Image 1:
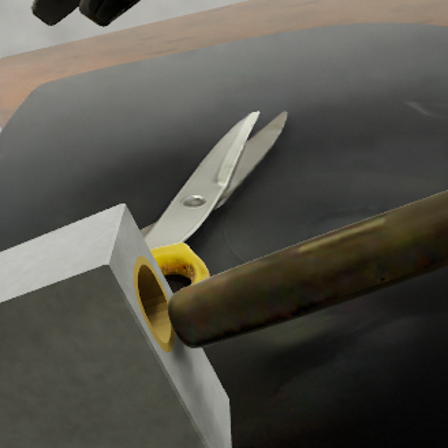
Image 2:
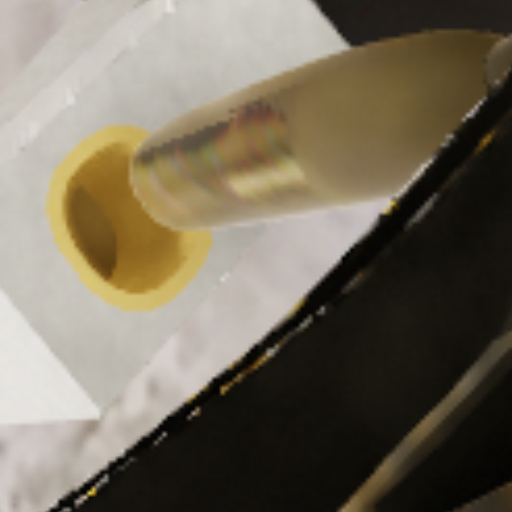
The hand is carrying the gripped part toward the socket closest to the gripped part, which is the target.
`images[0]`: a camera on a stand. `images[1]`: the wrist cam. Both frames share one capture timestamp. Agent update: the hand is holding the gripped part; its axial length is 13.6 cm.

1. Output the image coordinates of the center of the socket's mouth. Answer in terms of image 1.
x=154, y=302
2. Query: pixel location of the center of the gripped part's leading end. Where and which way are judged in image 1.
x=176, y=323
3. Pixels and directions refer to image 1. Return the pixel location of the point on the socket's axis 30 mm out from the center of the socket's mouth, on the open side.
x=307, y=252
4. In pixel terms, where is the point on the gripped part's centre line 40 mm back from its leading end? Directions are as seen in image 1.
x=385, y=249
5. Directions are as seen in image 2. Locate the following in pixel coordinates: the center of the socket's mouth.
x=131, y=216
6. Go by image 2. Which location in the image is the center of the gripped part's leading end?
x=170, y=178
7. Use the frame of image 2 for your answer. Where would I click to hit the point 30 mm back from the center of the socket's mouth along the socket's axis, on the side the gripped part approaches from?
x=244, y=175
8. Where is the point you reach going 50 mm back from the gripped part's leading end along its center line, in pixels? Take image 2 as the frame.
x=379, y=122
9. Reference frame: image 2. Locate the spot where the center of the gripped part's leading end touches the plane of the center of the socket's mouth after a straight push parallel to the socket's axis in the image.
x=164, y=180
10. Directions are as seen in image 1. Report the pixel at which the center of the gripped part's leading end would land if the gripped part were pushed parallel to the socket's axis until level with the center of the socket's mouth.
x=167, y=325
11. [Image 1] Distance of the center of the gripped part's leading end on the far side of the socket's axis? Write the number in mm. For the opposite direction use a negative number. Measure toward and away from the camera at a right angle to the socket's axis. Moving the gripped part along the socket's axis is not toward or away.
3
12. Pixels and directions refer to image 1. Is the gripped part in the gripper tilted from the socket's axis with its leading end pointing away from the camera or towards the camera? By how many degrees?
away, 3°
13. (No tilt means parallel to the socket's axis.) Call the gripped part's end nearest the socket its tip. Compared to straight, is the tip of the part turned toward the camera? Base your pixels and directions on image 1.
No
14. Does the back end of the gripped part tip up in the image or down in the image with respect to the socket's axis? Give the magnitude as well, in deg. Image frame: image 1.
up, 2°
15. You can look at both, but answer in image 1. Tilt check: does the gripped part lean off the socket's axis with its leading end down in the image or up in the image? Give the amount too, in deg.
down, 2°
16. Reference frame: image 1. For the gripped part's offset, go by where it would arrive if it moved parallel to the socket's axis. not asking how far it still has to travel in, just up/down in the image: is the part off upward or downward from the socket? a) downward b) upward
a
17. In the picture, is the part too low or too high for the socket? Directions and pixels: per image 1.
It's too low in the picture.
